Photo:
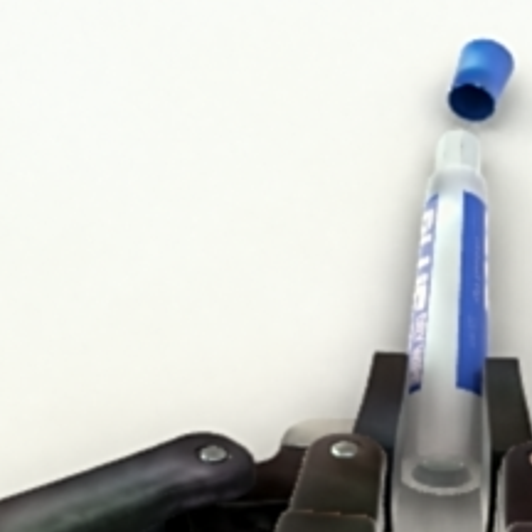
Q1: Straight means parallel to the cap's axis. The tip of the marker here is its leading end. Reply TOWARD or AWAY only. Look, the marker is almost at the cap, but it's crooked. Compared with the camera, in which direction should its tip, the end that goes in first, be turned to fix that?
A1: TOWARD
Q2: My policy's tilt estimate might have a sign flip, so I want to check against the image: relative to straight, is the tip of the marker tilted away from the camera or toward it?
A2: The tip is tilted away from the camera.
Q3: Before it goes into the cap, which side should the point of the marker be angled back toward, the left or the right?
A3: It should be angled back toward the right.
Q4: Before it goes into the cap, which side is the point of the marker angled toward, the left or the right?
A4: It's angled toward the left.
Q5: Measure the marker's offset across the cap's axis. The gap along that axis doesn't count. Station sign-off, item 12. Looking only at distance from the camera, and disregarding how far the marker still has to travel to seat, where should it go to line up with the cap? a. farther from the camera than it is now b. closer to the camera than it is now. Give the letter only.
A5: b
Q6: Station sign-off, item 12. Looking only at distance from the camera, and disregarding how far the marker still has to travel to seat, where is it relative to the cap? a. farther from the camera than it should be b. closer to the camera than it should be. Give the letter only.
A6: a
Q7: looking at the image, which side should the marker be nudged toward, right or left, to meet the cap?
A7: left
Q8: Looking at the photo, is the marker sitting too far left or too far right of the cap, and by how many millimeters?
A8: Too far right, 1 mm
